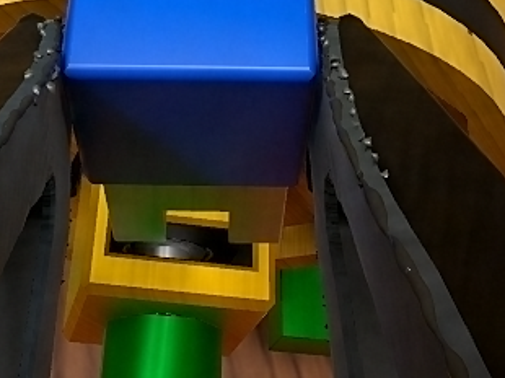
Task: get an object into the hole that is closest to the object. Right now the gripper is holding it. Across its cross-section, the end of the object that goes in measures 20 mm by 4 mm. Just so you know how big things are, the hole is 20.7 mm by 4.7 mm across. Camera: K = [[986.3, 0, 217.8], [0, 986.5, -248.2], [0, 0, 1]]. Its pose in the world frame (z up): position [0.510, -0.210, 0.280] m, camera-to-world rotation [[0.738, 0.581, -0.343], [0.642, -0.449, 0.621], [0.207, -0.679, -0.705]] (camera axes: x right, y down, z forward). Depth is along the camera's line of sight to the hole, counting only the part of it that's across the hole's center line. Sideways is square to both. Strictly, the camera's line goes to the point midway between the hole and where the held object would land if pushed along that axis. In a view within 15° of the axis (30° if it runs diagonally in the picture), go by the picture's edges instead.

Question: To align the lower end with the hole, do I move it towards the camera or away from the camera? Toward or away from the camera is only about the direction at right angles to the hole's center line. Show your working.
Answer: Lower end at (197, 233), hole at (183, 239)
Gap along the axis ≈ 23.5 mm
Pushed straight in, it lands at (165, 290)
Its miss has a component of 51.4 px towards the camera
Scale that way ≈ 7.32 px/mm
Offset = 51.4 / 7.32 = 7.0 mm
Final answer: Away
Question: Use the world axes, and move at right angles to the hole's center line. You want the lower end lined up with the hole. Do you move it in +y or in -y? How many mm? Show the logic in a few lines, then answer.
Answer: Move right ≈ -1.3 mm, along [0.98, 0.20, 0.00]
Move away from the camera ≈ 7.0 mm, along [-0.20, 0.98, 0.00]
y: -1.3 × 0.2 + 7.0 × 0.98 = 6.6 mm
Final answer: 6.6 mm +y
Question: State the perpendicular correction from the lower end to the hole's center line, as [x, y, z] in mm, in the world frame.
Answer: [-2.7, 6.6, 0.0]
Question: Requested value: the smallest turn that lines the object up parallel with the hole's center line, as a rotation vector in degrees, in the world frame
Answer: [-7, 10, 0]
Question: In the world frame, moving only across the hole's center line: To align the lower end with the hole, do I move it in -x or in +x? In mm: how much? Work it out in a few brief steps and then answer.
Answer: Move right ≈ -1.3 mm, along [0.98, 0.20, 0.00]
Move away from the camera ≈ 7.0 mm, along [-0.20, 0.98, 0.00]
x: -1.3 × 0.98 + 7.0 × -0.2 = -2.7 mm
Final answer: 2.7 mm -x
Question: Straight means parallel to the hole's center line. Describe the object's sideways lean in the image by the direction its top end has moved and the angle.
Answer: Left, 11°
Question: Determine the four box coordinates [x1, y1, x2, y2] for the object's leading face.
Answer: [119, 220, 275, 247]
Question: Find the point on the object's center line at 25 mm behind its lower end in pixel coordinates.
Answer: (194, 148)
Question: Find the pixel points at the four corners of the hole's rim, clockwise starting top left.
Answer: (112, 212), (254, 227), (254, 267), (108, 252)
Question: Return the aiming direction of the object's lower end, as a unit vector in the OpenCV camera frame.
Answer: [0.00, 0.71, 0.71]
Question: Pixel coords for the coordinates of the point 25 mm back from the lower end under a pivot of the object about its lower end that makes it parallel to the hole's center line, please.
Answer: (243, 154)
